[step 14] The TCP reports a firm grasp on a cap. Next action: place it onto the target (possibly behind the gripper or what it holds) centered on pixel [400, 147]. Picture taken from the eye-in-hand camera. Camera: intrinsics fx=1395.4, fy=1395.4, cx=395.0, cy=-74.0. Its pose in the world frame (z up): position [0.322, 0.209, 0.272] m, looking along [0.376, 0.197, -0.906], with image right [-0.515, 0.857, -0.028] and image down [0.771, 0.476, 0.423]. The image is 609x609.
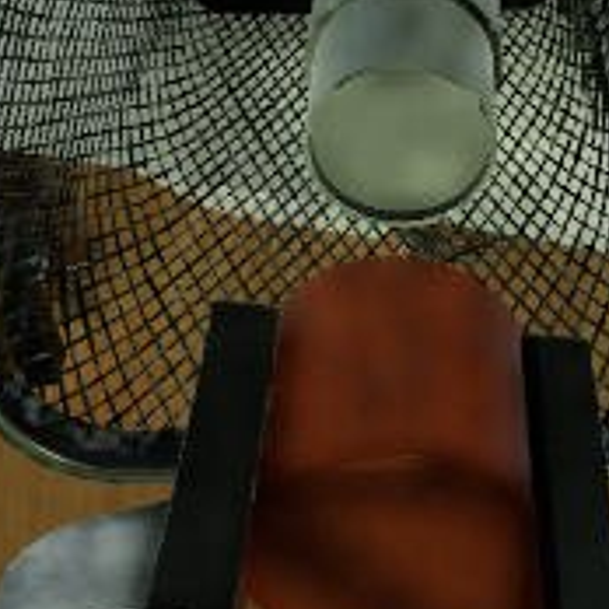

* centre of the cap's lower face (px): (395, 361)
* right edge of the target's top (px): (498, 151)
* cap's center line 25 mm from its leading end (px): (388, 563)
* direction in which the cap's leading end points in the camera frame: [0.02, -0.42, 0.91]
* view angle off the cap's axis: 42°
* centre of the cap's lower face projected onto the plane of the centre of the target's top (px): (402, 181)
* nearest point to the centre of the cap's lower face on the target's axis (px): (392, 322)
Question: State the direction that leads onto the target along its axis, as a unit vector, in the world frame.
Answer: [0.00, 0.00, -1.00]
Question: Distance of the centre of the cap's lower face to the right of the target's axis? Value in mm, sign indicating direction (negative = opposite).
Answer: 0
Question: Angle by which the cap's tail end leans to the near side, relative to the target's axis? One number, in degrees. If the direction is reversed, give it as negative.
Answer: 0
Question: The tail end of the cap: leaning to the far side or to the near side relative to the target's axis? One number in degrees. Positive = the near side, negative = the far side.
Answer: 0
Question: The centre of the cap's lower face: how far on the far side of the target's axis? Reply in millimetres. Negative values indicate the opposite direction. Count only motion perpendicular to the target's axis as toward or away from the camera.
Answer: +5
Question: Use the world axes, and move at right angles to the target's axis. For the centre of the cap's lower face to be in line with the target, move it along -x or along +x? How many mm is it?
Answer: -x, 4 mm
